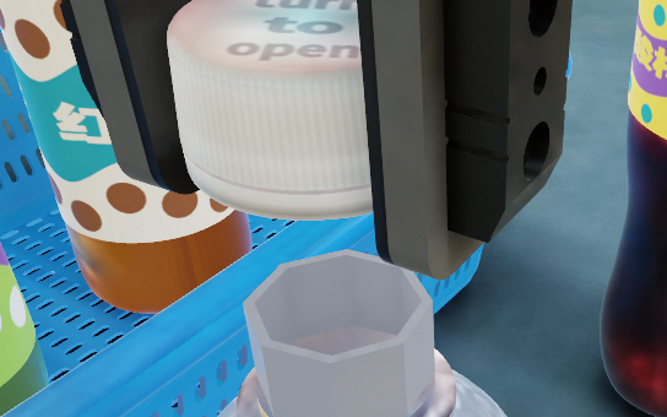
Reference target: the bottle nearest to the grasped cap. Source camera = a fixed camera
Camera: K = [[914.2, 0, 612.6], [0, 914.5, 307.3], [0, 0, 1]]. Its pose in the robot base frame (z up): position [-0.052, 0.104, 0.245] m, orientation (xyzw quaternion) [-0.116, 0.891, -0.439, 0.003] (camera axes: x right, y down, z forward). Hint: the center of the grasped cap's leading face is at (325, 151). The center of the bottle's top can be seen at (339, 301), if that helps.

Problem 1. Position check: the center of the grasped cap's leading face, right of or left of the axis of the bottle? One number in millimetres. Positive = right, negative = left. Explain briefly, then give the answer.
Leading end at (325, 151), bottle at (339, 301)
Gap along the axis ≈ 25.2 mm
Pushed straight on, it lands at (343, 313)
Its miss has a component of 2.9 px right
Scale that way ≈ 7.48 px/mm
Offset = 2.9 / 7.48 = 0.4 mm
So: +0.4
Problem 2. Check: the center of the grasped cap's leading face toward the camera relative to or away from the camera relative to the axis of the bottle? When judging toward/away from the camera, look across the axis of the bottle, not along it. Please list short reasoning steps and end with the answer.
Leading end at (325, 151), bottle at (339, 301)
Gap along the axis ≈ 25.2 mm
Pushed straight on, it lands at (343, 313)
Its miss has a component of 12.0 px toward the camera
Scale that way ≈ 4.43 px/mm
Offset = 12.0 / 4.43 = 2.7 mm
So: Toward
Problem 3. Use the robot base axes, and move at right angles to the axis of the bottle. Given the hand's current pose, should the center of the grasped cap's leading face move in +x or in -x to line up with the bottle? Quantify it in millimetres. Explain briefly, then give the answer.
Move right ≈ -0.4 mm, along [-0.88, -0.48, 0.00]
Move away from the camera ≈ 2.7 mm, along [0.48, -0.88, 0.00]
x: -0.4 × -0.88 + 2.7 × 0.48 = 1.6 mm
So: +x, 1.6 mm
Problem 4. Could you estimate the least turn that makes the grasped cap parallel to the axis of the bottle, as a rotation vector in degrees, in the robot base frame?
[1, -1, 0]
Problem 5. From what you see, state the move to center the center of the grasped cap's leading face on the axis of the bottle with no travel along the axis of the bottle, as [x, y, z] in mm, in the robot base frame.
[1.6, -2.2, 0.0]
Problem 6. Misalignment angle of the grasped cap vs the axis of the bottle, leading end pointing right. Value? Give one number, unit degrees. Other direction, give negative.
+1
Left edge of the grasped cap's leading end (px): (187, 162)
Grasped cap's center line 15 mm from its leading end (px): (309, 32)
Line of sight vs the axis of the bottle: 52°
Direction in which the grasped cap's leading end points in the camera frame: [-0.08, 0.78, 0.62]
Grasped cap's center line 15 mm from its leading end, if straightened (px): (312, 32)
